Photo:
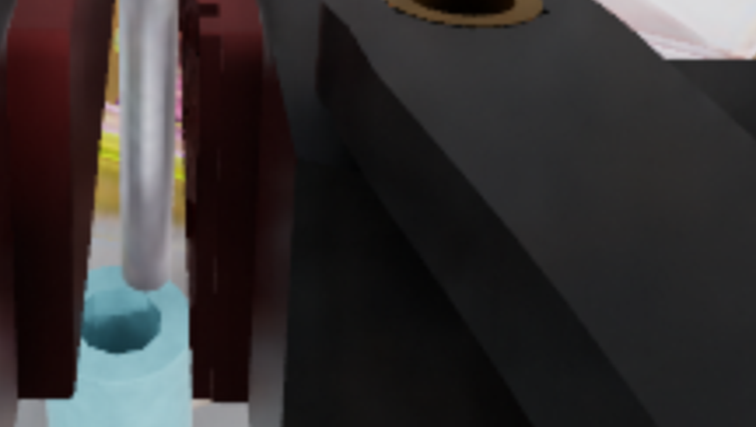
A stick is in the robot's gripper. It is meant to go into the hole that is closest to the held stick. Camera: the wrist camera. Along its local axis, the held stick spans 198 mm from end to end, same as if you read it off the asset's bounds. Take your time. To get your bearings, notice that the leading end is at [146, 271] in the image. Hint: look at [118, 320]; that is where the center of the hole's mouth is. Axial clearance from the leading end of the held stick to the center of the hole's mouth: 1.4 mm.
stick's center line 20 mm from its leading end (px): [147, 176]
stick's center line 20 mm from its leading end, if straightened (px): [146, 160]
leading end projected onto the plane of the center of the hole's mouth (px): [146, 279]
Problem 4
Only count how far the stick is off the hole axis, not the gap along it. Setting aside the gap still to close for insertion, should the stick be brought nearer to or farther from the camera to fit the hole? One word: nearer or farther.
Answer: nearer
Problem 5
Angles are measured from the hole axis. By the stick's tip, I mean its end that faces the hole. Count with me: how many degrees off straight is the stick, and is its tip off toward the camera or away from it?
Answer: 8 degrees, away from the camera.
